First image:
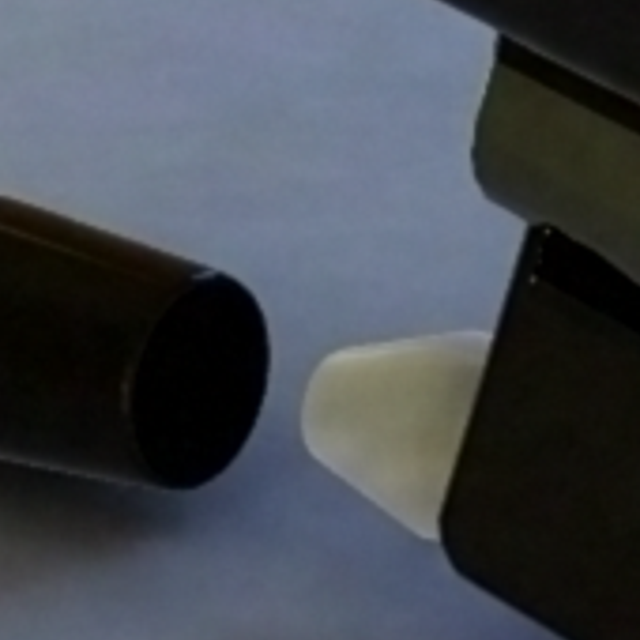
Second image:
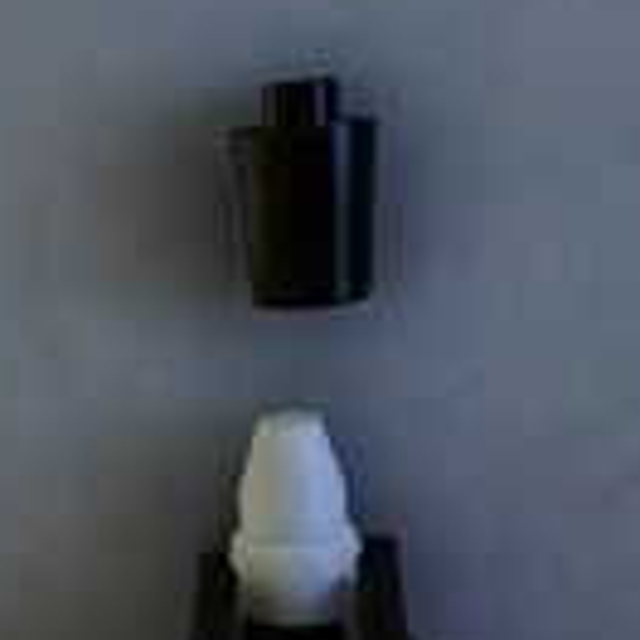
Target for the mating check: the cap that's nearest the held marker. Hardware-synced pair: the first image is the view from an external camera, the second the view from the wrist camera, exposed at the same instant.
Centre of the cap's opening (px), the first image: x=199, y=383
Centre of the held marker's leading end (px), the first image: x=338, y=405
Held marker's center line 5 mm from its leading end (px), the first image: x=395, y=420
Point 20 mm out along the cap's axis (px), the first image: x=419, y=444
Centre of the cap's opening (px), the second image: x=310, y=299
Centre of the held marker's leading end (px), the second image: x=288, y=419
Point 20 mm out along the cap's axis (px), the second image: x=318, y=443
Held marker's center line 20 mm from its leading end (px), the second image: x=295, y=557
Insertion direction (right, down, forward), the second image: [-0.10, -0.95, -0.31]
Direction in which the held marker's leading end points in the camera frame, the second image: [-0.09, -0.95, -0.29]
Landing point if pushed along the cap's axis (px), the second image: x=281, y=304
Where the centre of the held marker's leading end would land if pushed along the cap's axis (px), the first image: x=167, y=359
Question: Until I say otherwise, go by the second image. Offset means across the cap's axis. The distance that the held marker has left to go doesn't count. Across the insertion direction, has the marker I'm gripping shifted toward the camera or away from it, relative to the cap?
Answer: It has shifted toward the camera.
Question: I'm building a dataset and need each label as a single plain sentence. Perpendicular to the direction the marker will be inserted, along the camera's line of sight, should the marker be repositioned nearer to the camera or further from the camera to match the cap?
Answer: It should be repositioned further from the camera.
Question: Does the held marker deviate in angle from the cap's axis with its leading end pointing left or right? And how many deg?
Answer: 0°
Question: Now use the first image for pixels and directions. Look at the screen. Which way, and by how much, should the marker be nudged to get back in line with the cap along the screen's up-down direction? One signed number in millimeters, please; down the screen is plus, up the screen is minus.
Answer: +1 mm
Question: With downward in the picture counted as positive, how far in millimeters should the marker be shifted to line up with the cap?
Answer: +1 mm
